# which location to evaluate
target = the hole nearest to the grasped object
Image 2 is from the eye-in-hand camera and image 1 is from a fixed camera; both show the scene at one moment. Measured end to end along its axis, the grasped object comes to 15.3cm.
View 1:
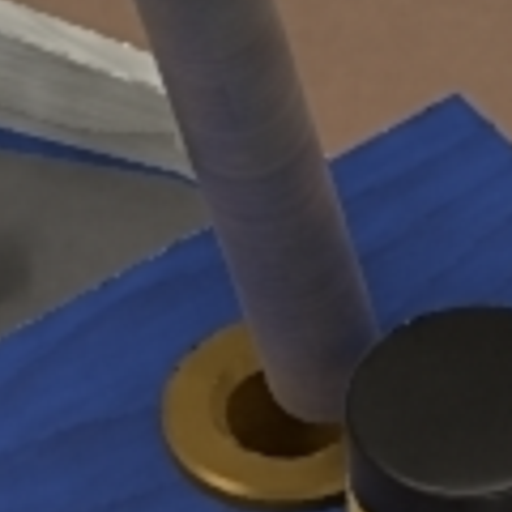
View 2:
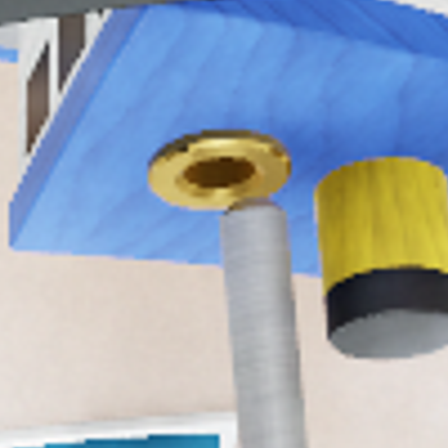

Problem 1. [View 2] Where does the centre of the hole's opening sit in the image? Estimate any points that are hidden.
(220, 178)
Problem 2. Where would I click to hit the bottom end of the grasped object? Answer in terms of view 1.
(332, 382)
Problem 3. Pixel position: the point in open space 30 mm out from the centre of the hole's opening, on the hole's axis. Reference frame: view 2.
(236, 412)
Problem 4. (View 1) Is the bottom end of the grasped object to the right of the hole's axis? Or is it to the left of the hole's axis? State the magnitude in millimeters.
right, 3.0 mm
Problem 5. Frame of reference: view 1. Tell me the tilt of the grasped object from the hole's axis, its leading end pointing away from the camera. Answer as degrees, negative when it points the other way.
14
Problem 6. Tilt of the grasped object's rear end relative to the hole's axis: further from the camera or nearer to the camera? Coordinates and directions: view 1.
nearer
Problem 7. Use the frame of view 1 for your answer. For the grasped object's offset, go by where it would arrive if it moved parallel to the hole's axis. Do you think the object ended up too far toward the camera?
Yes
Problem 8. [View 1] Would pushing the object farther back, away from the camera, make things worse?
No
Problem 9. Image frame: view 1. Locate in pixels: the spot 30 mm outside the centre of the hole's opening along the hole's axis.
(266, 75)
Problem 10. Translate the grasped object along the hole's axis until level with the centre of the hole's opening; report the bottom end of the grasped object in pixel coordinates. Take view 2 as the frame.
(249, 176)
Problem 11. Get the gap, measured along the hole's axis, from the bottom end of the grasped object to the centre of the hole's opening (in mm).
3.4 mm
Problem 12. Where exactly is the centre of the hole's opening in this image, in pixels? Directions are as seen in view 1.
(288, 400)
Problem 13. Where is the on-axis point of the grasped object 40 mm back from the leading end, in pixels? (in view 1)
(227, 66)
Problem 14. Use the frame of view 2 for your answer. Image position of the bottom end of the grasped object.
(251, 200)
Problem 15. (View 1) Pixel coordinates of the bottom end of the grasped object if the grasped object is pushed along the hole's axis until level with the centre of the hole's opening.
(334, 418)
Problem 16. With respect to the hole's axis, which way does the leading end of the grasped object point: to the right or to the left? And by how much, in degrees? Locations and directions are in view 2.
left, 1 deg
